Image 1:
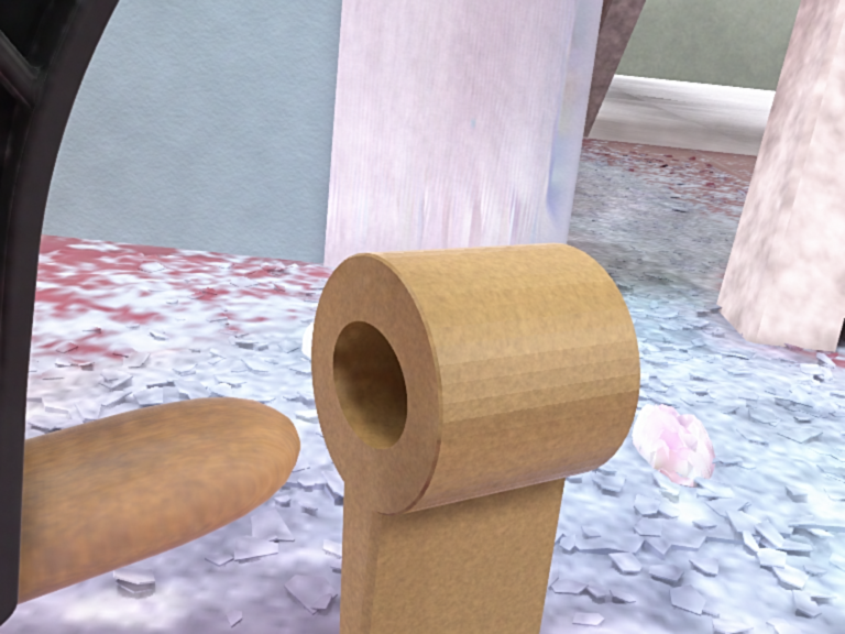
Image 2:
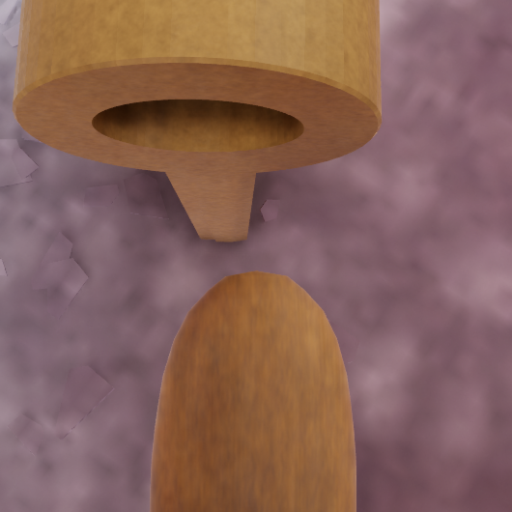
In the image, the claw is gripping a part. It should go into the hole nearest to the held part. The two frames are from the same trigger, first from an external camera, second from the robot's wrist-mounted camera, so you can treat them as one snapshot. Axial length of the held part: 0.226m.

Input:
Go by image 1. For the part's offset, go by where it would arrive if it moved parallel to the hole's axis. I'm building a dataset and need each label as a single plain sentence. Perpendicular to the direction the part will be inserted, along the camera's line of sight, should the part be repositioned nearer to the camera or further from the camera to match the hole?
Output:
It should be repositioned further from the camera.
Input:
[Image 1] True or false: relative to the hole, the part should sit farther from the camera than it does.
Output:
True
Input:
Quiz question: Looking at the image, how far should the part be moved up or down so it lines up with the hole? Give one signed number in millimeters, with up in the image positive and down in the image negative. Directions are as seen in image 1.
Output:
+7.3 mm
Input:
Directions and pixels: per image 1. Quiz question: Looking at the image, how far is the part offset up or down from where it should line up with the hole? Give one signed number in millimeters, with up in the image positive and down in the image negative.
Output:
-7.3 mm
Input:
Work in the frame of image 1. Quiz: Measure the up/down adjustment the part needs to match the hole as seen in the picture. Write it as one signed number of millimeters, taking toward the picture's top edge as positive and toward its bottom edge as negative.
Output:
+7.3 mm
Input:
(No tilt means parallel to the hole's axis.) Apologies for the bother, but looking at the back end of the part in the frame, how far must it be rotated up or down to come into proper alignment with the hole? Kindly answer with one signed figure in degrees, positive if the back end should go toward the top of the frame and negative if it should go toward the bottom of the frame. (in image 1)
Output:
+8°
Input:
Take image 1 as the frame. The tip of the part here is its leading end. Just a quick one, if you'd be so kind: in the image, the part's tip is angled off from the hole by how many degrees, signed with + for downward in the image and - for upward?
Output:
-8°
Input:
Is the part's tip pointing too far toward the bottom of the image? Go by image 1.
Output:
No
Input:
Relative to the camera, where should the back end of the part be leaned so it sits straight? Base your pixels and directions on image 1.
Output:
Toward the camera
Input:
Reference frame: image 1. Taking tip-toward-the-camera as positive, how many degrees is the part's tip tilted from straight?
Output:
4 degrees
